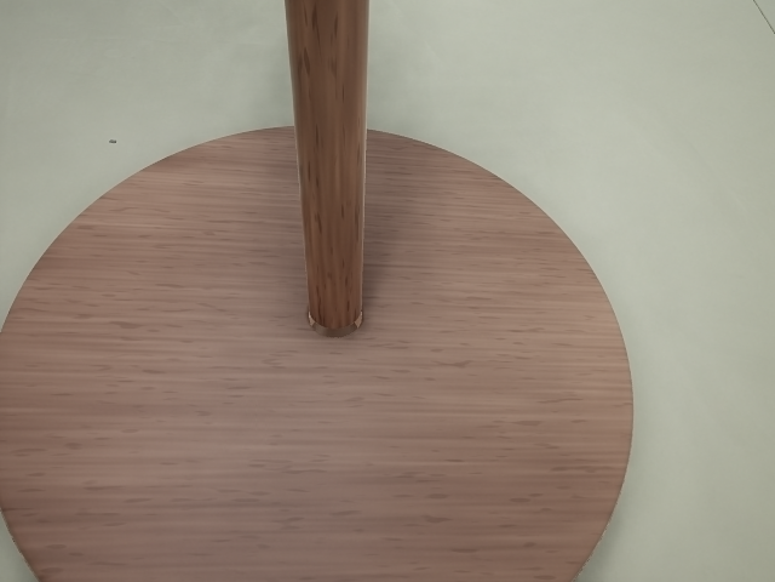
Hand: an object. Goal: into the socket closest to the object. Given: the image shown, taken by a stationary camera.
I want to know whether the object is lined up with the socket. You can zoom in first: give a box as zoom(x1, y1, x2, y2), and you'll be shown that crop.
zoom(210, 160, 450, 400)
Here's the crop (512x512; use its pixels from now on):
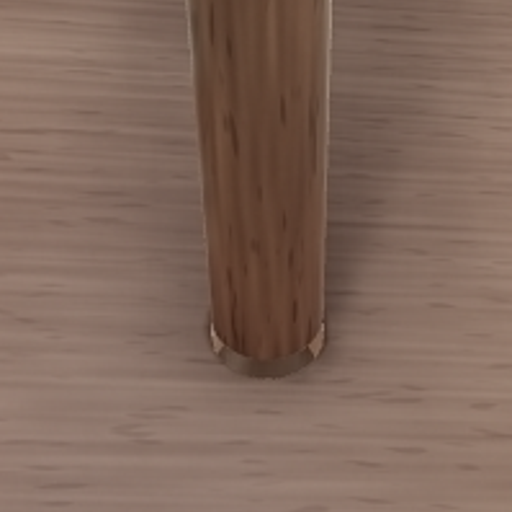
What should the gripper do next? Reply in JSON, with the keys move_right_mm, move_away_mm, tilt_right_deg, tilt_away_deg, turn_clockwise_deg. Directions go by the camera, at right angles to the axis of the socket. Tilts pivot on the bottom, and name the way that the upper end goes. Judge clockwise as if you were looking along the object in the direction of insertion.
{"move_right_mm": 0.1, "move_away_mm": 1.8, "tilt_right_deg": 3, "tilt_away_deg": -10, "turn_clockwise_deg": 0}
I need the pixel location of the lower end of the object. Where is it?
[267, 321]
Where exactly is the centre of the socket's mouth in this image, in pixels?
[268, 326]
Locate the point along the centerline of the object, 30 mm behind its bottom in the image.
[261, 87]
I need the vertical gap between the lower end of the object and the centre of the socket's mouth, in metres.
0.0040 m
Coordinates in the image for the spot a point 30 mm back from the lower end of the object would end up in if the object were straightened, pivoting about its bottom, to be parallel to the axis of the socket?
[277, 129]
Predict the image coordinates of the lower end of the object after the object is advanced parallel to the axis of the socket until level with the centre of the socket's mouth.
[266, 340]
